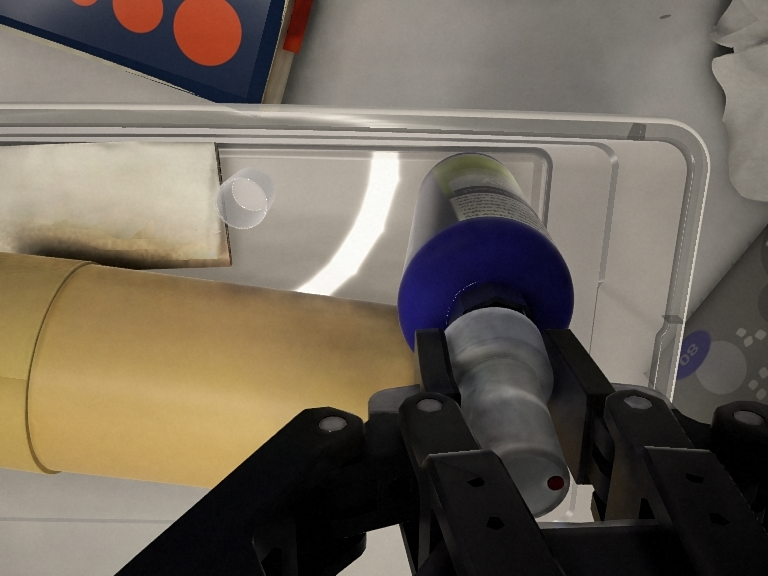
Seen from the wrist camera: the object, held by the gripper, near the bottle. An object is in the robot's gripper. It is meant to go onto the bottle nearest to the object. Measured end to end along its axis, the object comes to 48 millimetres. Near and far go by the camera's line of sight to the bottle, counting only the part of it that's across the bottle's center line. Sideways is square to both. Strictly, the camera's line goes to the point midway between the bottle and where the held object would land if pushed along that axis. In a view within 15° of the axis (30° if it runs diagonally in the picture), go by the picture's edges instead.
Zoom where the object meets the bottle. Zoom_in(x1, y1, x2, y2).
zoom_in(350, 280, 610, 540)
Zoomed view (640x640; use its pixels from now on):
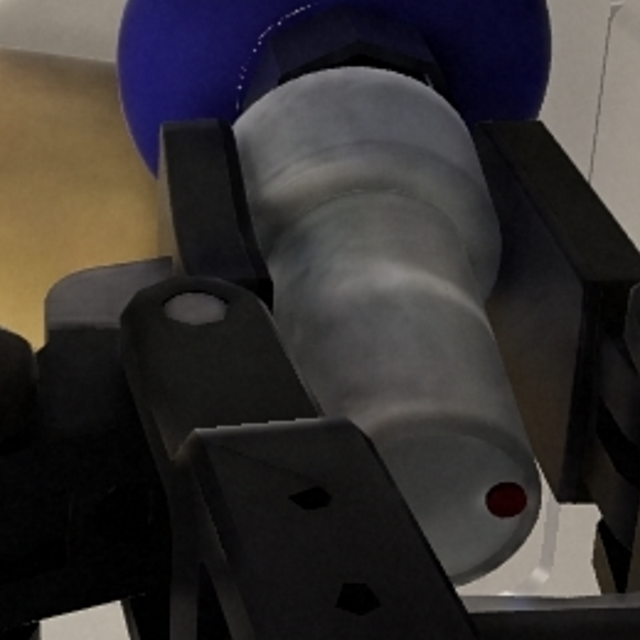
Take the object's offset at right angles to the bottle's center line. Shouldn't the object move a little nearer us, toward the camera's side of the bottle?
Yes
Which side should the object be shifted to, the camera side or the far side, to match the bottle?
The camera side, 2.6 mm.
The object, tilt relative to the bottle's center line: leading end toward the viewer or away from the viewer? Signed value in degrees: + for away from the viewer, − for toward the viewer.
-8
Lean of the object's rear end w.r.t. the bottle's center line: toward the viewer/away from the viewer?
Away
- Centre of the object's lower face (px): (342, 182)
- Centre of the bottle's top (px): (361, 141)
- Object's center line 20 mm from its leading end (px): (379, 297)
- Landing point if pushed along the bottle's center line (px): (339, 173)
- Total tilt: 8°
